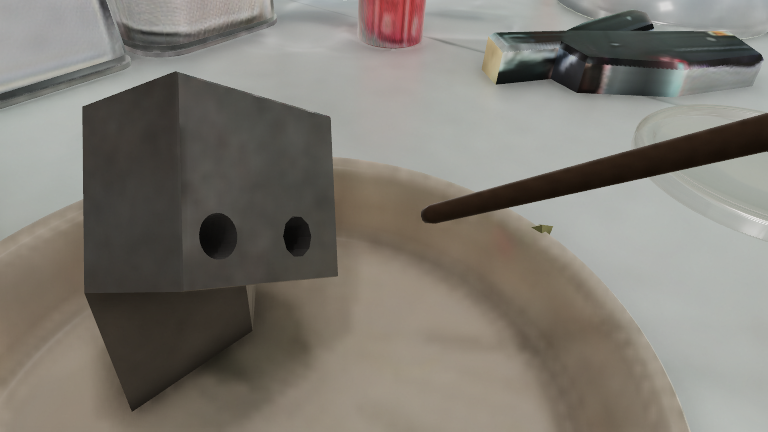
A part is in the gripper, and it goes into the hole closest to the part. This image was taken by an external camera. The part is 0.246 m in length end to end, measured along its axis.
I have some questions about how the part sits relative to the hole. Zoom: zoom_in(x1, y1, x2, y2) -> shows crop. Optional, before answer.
zoom_in(220, 50, 570, 400)
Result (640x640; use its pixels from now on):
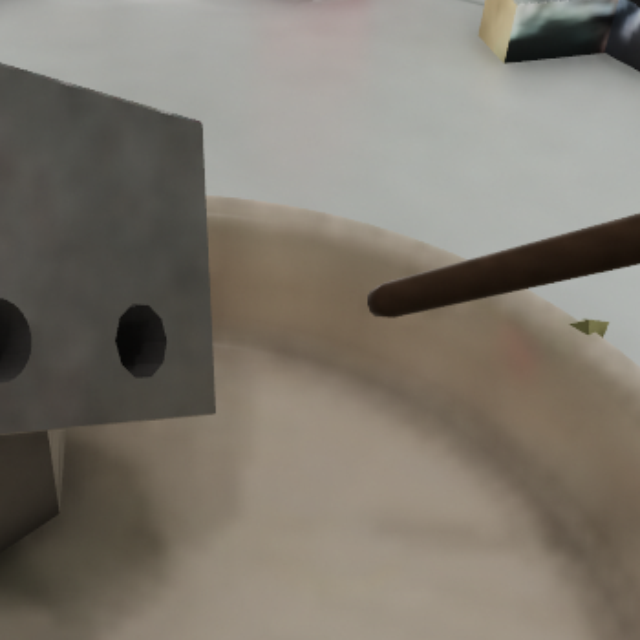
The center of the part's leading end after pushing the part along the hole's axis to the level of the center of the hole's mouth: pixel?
(162, 324)
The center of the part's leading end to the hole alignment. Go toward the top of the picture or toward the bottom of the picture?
Down
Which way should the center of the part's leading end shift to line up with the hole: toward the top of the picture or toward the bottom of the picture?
Down
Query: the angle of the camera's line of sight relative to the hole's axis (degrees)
47
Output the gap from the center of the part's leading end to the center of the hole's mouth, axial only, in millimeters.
32.5
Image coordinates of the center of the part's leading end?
(374, 303)
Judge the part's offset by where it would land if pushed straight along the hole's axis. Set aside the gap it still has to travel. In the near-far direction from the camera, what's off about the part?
It's too far from the camera.
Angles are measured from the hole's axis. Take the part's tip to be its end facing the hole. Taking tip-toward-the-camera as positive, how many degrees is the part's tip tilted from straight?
-3 degrees
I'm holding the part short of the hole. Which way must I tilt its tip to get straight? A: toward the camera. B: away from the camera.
A
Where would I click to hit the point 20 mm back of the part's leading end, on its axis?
(535, 264)
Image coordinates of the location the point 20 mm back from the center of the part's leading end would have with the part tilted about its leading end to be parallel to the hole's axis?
(542, 287)
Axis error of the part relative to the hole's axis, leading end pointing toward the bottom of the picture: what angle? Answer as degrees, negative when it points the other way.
7
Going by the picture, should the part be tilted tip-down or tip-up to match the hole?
tip-up
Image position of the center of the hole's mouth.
(142, 340)
